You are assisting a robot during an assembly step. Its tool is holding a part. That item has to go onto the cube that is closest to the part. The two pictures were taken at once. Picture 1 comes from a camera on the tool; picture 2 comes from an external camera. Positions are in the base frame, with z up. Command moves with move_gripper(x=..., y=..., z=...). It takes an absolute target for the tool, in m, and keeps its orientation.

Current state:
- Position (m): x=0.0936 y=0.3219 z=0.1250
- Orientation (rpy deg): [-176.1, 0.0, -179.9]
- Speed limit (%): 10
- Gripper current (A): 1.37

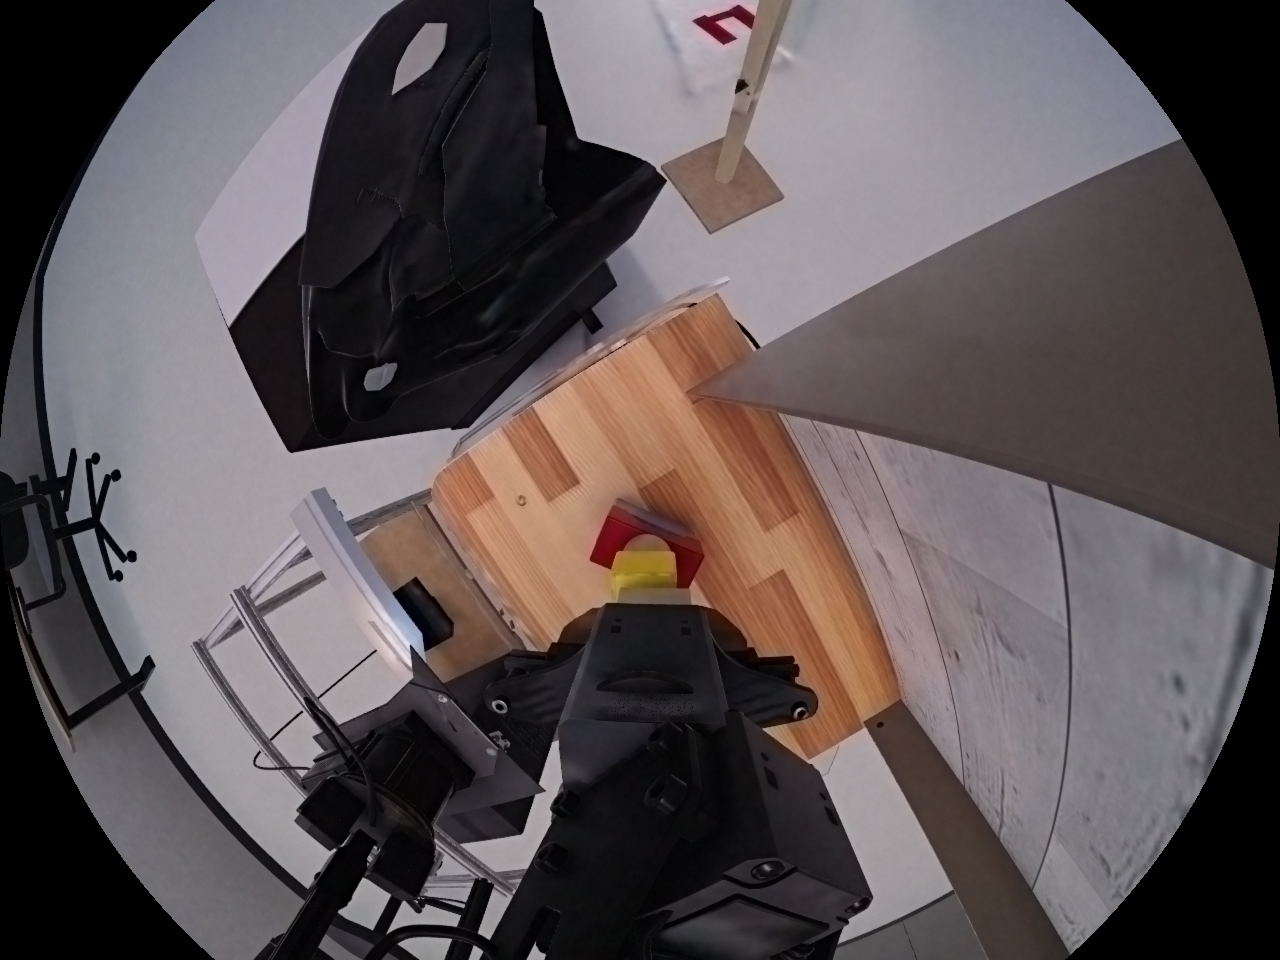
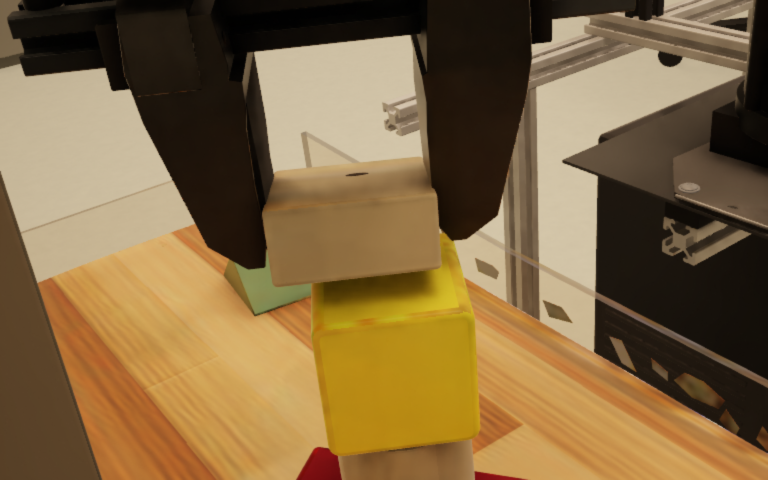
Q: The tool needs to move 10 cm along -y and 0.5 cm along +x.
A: move_gripper(x=0.0986, y=0.2219, z=0.1250)
